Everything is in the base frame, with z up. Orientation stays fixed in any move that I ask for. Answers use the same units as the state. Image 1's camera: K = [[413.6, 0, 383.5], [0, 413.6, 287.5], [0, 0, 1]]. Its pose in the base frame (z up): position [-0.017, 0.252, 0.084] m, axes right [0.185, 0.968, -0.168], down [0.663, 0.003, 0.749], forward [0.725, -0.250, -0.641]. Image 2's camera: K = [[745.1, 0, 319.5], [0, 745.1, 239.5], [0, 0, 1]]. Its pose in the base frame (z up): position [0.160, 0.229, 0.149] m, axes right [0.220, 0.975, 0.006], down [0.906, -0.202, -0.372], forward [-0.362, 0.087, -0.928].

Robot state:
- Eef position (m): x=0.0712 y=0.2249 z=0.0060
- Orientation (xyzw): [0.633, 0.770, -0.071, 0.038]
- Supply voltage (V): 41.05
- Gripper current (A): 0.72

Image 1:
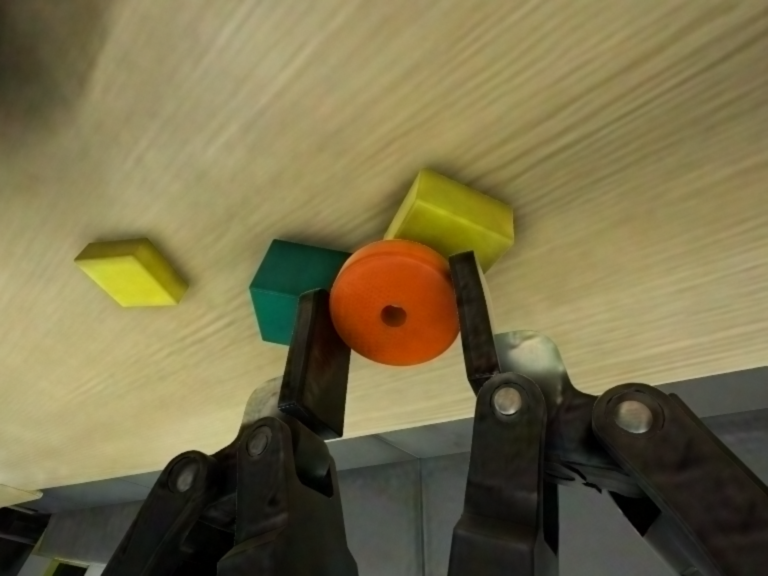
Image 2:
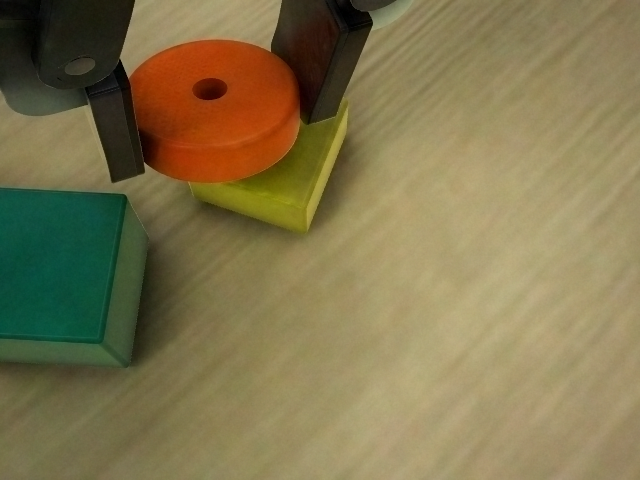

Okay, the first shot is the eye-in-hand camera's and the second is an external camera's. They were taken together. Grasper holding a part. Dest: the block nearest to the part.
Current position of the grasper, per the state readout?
x=0.0712 y=0.2249 z=0.0060
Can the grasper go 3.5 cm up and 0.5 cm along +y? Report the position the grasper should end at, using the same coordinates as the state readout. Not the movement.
x=0.0712 y=0.2299 z=0.0410
